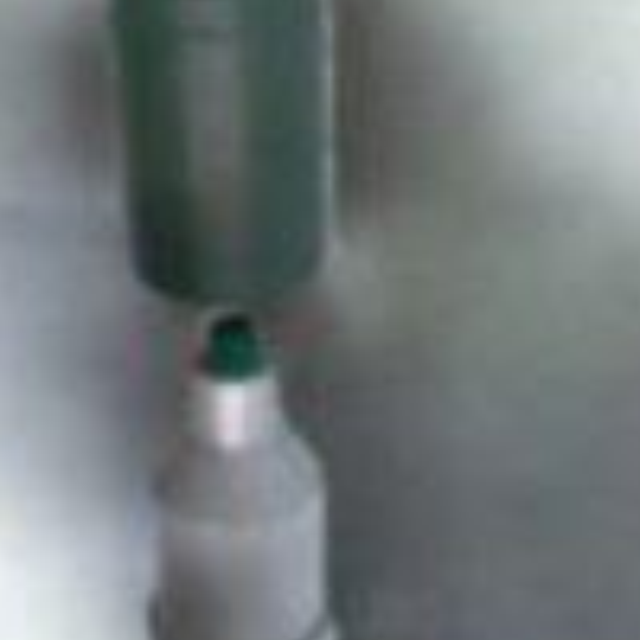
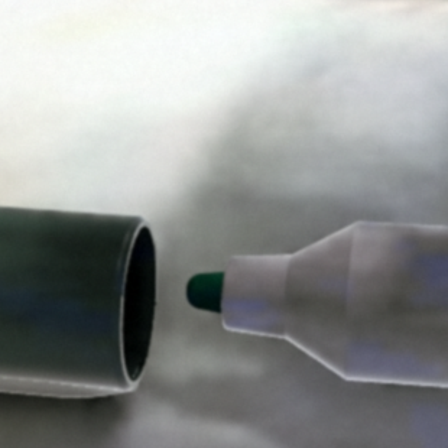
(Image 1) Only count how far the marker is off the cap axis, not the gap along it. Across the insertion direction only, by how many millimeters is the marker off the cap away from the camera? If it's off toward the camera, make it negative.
-1.7 mm

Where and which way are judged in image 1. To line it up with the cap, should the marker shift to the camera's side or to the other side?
the other side

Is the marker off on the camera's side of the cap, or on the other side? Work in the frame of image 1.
the camera's side
